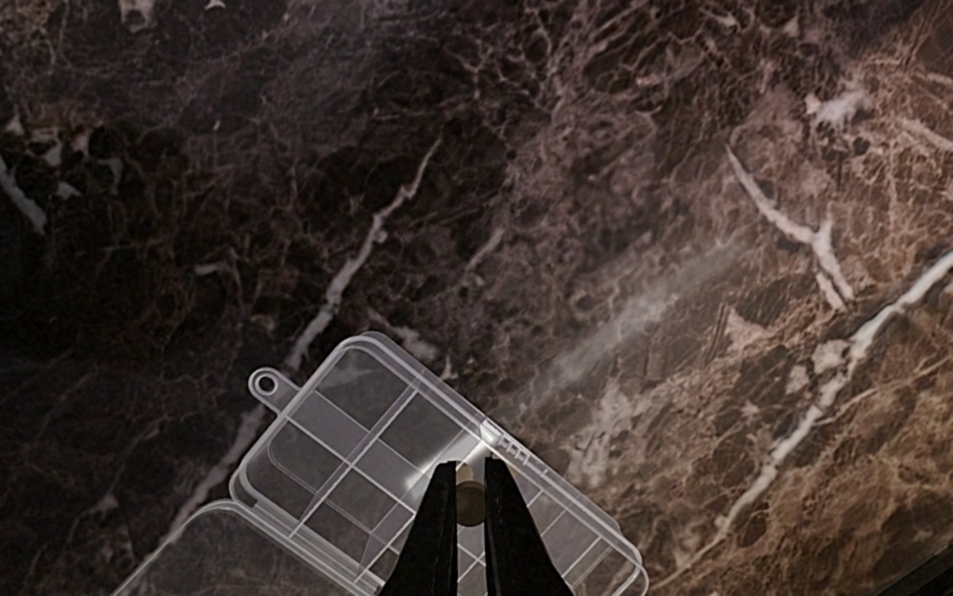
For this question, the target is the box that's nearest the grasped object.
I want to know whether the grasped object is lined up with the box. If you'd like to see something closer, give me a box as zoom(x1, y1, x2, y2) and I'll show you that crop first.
zoom(340, 346, 590, 596)
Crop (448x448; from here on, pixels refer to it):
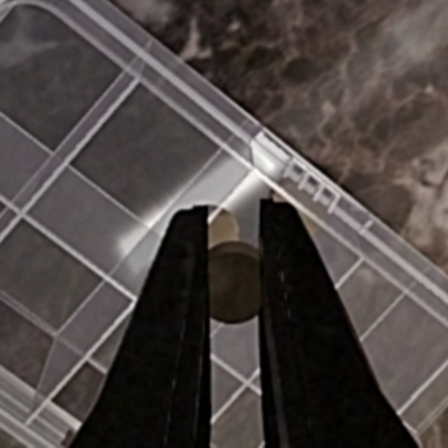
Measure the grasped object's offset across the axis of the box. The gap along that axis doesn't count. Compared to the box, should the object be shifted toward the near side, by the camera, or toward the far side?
Toward the far side, 6.2 mm.
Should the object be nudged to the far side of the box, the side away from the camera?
Yes
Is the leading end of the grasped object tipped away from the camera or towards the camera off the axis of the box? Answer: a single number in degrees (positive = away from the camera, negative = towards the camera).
0.7
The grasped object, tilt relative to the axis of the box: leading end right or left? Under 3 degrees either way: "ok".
ok
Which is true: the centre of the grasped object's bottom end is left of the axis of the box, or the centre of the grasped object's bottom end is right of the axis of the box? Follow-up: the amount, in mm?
2.9 mm left
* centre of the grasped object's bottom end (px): [232, 269]
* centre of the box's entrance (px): [250, 278]
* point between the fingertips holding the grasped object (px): [232, 237]
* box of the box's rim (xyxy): [140, 172, 360, 380]
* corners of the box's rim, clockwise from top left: [254, 172], [360, 257], [247, 380], [140, 300]
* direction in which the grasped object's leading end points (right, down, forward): [-0.03, -0.11, 0.99]
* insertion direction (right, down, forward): [-0.03, -0.12, 0.99]
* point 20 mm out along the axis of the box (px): [256, 381]
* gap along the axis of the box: 5.7 mm
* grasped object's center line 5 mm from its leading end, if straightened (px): [233, 292]
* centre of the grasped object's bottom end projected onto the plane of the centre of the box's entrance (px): [232, 246]
